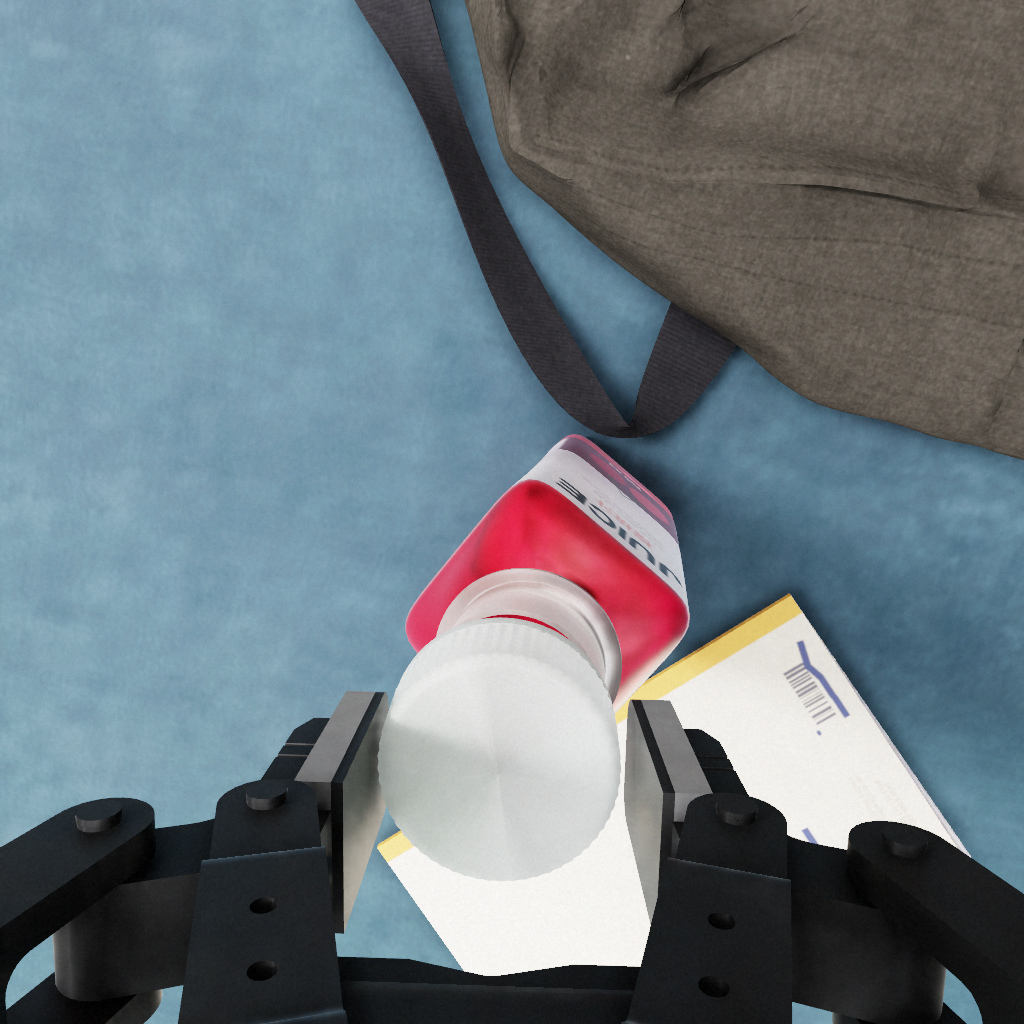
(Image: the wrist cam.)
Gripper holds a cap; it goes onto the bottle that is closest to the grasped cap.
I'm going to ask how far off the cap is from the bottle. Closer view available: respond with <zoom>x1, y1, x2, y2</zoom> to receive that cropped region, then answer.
<zoom>360, 520, 700, 860</zoom>
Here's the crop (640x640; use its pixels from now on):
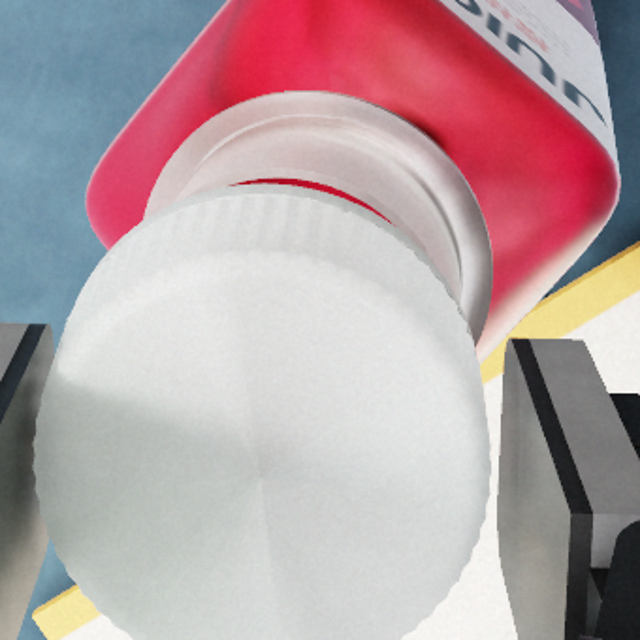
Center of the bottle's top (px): (287, 330)
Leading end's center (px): (269, 385)
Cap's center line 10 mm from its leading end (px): (266, 431)
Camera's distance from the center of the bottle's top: 17.3 cm
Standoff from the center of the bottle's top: 9.7 mm
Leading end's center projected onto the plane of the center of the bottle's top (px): (284, 346)
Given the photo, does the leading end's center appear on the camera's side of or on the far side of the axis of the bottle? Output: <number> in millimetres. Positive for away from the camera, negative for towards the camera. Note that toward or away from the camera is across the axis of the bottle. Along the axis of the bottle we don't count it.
1.8
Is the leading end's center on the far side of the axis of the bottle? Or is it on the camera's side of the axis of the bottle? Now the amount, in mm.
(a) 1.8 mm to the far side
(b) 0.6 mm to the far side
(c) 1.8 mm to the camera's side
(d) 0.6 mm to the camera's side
a
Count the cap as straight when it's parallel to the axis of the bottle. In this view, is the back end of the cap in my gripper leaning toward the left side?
No
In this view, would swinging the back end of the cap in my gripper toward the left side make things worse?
No
